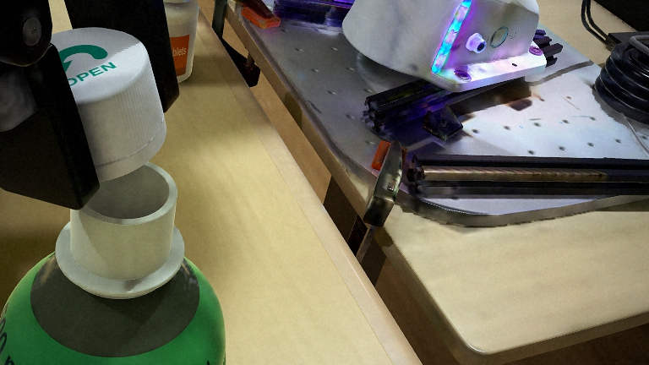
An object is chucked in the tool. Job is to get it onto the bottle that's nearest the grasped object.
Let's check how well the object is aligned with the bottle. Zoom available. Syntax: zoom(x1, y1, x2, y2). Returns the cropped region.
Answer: zoom(0, 20, 310, 330)
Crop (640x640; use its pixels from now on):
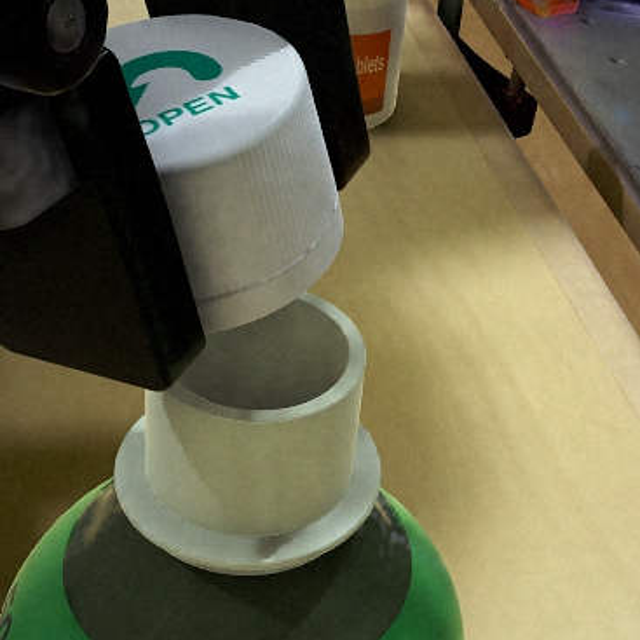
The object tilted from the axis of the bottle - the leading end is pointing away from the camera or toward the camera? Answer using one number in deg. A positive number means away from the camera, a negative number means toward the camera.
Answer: 2
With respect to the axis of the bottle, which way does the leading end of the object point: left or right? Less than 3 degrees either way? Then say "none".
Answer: Right
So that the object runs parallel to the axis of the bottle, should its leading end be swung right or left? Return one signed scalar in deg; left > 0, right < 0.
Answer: 14
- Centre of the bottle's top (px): (258, 347)
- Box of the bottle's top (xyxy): [145, 281, 365, 421]
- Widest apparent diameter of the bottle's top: 221 px
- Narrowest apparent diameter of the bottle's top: 140 px
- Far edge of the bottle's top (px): (259, 280)
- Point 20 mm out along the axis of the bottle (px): (265, 210)
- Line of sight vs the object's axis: 53 degrees
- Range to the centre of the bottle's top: 17.8 cm
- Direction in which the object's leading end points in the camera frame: [0.01, 0.73, 0.69]
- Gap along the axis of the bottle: 14.3 mm
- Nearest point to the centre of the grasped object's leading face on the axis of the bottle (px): (263, 251)
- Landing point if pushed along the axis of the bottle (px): (202, 341)
